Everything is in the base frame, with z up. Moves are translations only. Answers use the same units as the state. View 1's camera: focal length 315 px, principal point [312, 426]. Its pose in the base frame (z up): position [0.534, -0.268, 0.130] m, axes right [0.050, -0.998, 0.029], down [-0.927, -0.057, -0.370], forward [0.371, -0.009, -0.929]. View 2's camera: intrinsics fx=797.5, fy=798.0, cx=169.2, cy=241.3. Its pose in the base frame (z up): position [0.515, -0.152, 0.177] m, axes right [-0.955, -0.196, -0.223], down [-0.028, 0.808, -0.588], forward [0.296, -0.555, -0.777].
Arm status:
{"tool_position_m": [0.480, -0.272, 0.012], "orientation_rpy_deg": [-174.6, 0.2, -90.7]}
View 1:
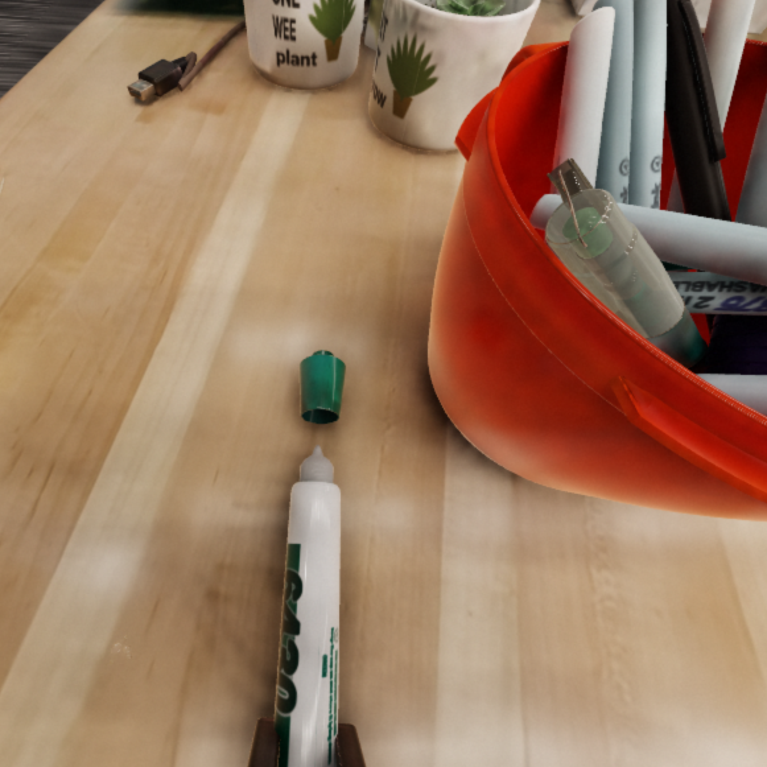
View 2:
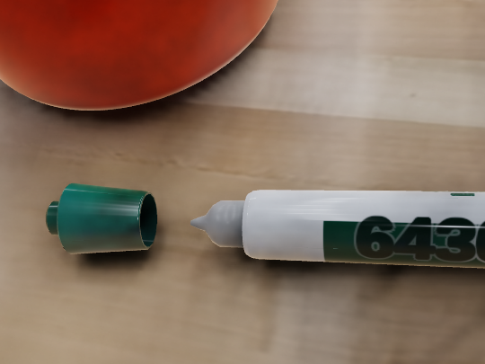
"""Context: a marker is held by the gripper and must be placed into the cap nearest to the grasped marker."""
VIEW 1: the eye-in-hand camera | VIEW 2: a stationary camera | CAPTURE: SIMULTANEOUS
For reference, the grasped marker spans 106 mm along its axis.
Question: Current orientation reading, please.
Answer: [-174.6, 0.2, -90.7]
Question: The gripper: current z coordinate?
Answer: 0.012
